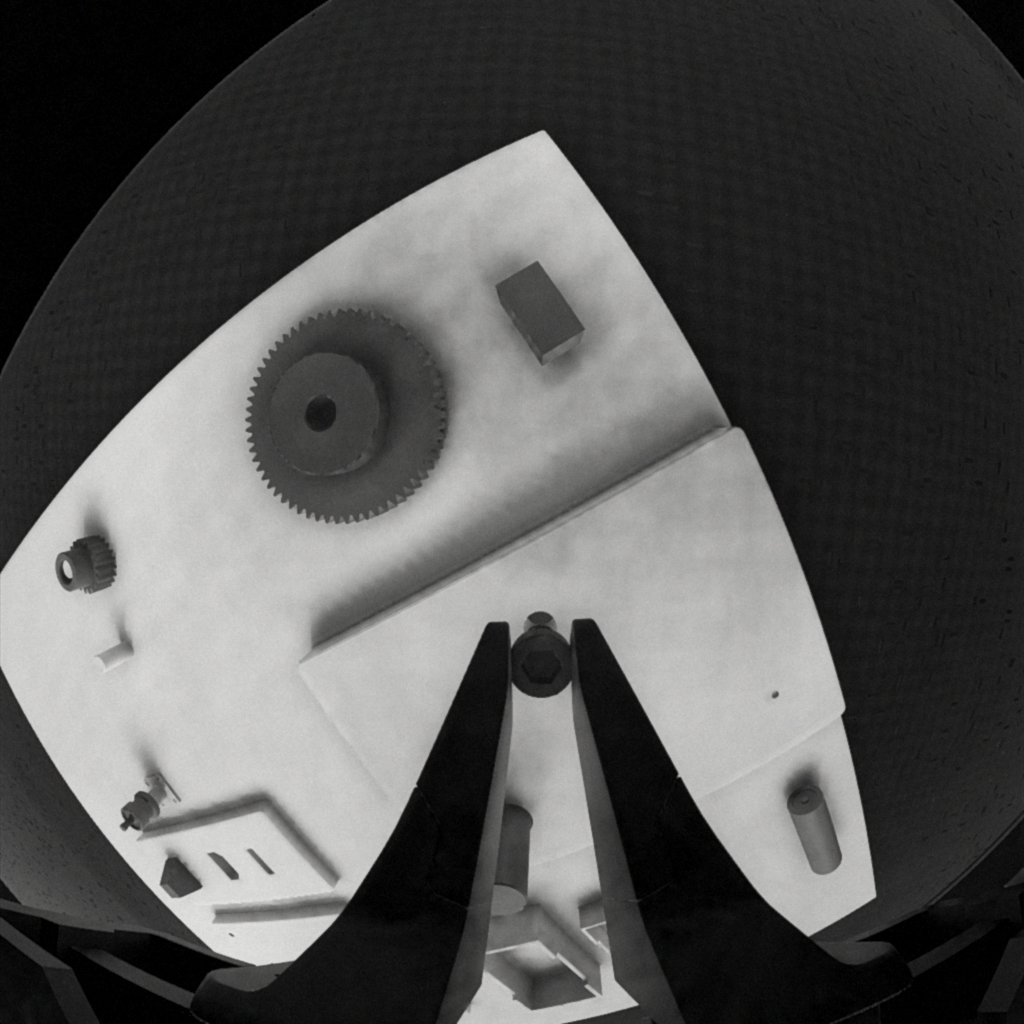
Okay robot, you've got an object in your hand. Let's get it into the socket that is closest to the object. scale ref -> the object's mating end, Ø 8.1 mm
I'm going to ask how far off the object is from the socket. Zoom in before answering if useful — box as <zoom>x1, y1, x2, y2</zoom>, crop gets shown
<zoom>440, 550, 630, 740</zoom>
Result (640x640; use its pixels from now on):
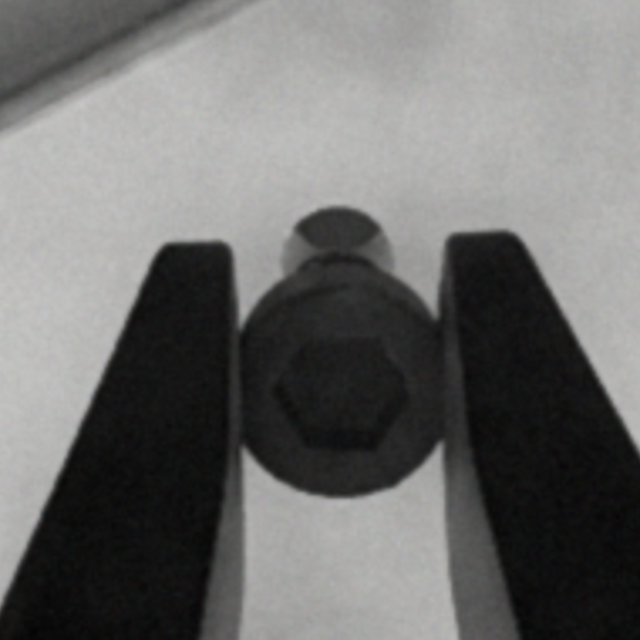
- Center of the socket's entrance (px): (337, 259)
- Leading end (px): (337, 305)
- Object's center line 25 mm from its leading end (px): (341, 381)
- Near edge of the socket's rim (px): (337, 207)
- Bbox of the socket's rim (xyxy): [283, 208, 391, 309]
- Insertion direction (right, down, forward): [0.06, -0.13, 0.99]
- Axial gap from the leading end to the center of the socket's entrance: 15.7 mm
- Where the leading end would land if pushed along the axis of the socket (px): (338, 233)

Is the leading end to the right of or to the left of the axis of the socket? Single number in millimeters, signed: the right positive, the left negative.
0.1

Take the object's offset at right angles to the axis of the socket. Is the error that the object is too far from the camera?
No

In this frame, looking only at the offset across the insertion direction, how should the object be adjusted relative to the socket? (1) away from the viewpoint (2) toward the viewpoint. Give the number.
1

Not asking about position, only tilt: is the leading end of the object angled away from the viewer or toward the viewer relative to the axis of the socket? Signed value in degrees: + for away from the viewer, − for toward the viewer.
12

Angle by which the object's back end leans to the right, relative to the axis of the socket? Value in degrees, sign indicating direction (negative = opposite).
0
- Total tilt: 12 degrees
